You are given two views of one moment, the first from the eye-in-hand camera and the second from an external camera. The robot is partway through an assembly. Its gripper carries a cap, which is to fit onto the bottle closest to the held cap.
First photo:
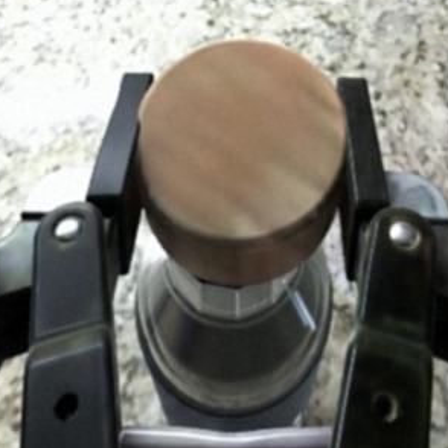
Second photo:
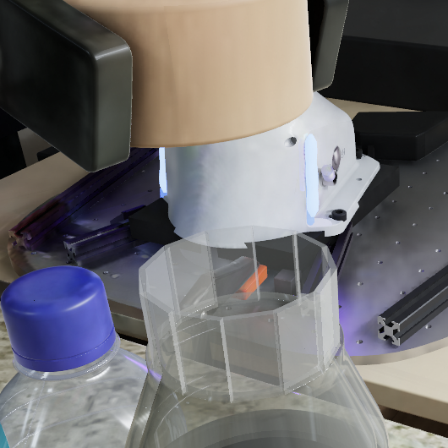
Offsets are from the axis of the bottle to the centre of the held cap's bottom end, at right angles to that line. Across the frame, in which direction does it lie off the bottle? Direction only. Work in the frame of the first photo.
right
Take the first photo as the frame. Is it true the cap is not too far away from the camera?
Yes
